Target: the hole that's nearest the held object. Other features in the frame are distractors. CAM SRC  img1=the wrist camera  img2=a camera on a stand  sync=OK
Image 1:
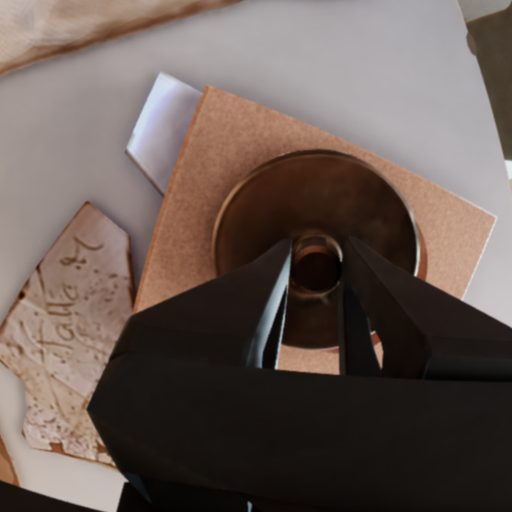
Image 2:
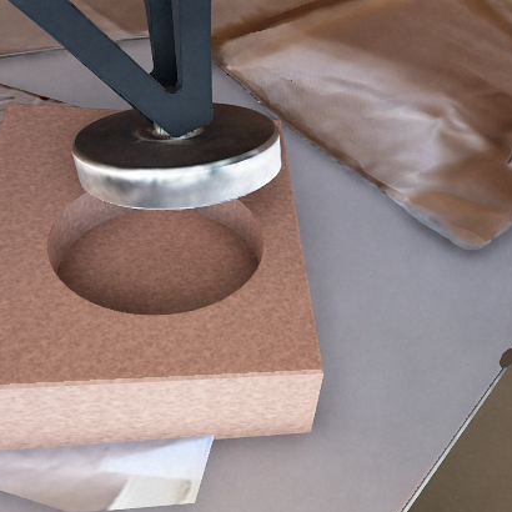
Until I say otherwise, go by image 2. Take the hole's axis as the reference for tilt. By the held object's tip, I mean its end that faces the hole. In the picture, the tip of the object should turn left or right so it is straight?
left

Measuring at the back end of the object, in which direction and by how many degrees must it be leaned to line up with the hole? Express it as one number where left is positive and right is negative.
-6°

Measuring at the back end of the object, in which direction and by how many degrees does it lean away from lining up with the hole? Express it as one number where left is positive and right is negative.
+6°

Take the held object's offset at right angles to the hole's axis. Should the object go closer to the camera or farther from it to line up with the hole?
Closer

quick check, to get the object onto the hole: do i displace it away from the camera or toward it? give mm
toward the camera, 24 mm

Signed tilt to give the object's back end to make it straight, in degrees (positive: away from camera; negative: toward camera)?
-15°

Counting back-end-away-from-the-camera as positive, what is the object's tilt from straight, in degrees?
15 degrees

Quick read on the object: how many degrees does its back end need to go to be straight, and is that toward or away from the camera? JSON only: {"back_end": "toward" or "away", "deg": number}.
{"back_end": "toward", "deg": 15}

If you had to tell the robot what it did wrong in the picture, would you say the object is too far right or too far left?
I'd say it's too far right.

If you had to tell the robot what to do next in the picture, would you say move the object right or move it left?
I'd say move it left.
